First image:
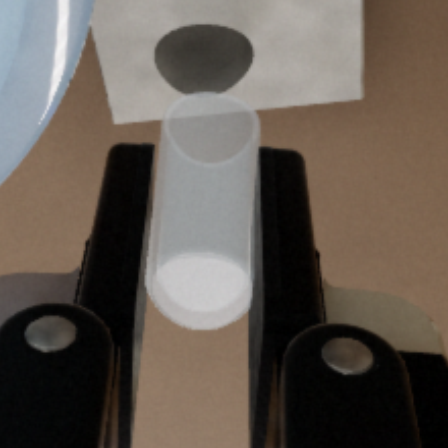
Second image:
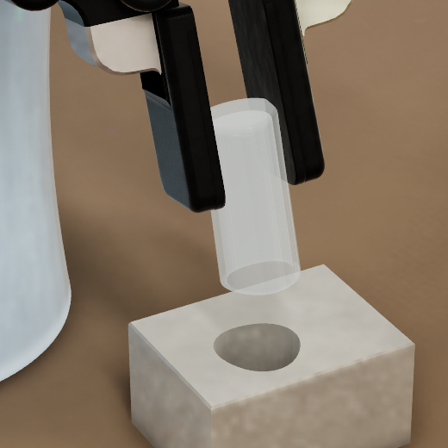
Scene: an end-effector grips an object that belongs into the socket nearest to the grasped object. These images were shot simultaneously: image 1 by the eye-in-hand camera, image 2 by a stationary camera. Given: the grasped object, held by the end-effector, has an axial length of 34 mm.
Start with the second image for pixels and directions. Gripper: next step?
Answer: Tilt the object's rear end 7 deg to the right and 6 deg toward the viewer, pivoting on its leading end. Shift the object 0.07 cm to the left. Then guide it straight in.
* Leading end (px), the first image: (210,129)
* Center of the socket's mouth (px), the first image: (203,60)
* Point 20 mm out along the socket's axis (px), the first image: (208,146)
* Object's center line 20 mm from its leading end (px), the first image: (206,216)
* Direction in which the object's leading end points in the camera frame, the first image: [0.06, -0.53, 0.85]
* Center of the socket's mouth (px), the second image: (258,346)
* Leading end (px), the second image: (262,277)
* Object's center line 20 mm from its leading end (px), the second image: (248,182)
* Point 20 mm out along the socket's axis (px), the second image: (258,259)
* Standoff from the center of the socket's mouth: 1.60 cm
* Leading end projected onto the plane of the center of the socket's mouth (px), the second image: (261,346)
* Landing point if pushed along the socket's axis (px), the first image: (206,61)
